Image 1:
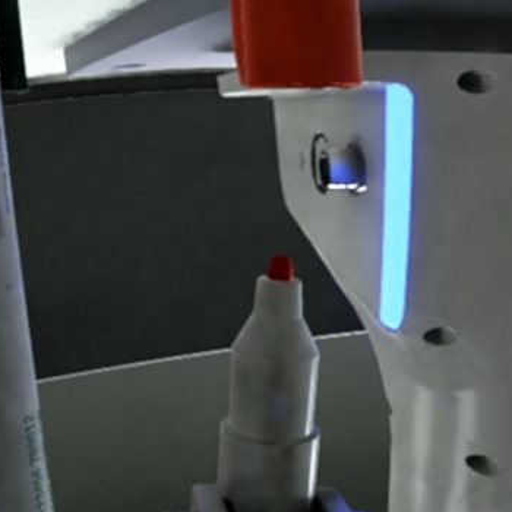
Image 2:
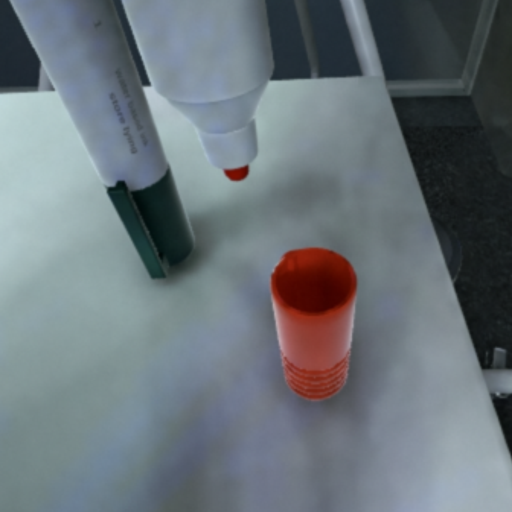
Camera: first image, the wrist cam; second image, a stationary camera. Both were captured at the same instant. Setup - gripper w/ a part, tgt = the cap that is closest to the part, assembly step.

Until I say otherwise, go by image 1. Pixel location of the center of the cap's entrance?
(303, 85)
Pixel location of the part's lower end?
(280, 255)
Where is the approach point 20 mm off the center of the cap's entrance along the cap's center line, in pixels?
(311, 217)
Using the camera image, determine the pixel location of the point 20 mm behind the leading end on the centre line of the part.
(274, 371)
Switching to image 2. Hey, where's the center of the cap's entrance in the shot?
(313, 280)
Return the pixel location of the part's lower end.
(238, 177)
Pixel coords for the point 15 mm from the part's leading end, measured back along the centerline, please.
(215, 79)
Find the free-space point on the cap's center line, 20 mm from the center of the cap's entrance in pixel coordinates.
(312, 209)
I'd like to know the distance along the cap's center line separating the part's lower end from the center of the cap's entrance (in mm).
27.2
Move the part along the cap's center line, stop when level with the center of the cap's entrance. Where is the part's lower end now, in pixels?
(259, 281)
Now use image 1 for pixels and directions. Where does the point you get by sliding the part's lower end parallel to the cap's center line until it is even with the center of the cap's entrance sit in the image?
(269, 88)
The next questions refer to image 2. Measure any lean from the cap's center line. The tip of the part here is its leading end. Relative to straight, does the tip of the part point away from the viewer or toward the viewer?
toward
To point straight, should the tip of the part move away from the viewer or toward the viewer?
away
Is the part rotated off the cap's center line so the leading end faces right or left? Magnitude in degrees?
3° right
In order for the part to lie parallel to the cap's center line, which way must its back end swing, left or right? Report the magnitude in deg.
3° right
